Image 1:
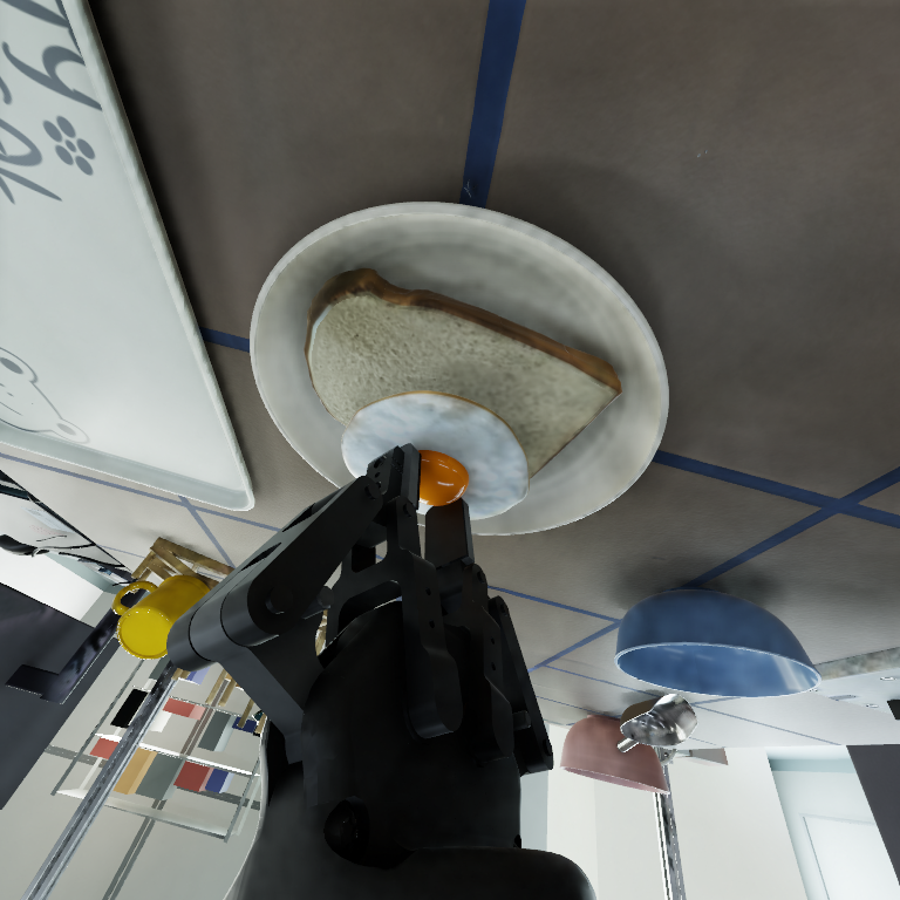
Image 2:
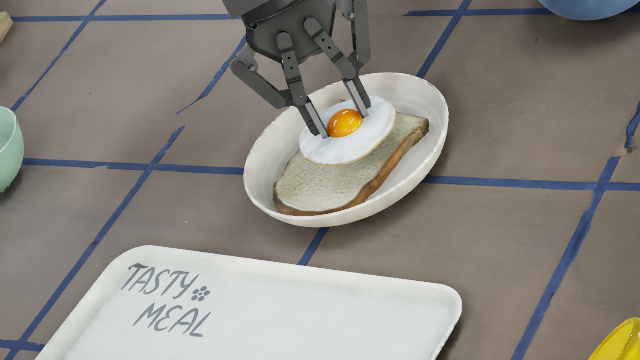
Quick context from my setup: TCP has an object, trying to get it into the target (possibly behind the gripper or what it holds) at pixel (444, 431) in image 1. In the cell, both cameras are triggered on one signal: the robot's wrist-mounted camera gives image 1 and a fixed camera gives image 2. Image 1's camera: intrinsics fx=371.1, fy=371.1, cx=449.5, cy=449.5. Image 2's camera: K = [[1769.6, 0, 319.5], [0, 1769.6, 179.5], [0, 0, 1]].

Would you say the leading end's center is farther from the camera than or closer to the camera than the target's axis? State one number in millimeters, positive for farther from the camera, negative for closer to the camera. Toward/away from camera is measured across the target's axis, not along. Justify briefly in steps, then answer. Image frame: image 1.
Image 1: leading end at (436, 463), target at (444, 431)
Image 2: leading end at (349, 132), target at (343, 143)
Let g be the gap along the axis, d the offset away from image 1's camera, and s the offset to the right in image 1
s ≈ 0.8 mm
In image 1 it looks 17.0 mm out along the axis: 0.73 g + 0.68 d = 17.0
In image 2 it looks 6.8 mm out along the axis: 0.82 g - 0.4 d + 0.41 s = 6.8
Solving: g = 13.2 mm, d = 10.8 mm
So: 10.8
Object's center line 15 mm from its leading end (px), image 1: (429, 487)
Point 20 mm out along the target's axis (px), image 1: (435, 460)
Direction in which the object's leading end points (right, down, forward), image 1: [0.19, -0.72, 0.67]
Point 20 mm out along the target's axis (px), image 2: (336, 126)
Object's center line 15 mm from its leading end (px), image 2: (343, 119)
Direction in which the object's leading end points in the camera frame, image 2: [0.37, 0.74, 0.56]
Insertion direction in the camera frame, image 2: [0.36, 0.73, 0.58]
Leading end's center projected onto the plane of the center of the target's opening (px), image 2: (354, 143)
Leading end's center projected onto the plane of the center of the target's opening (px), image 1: (441, 445)
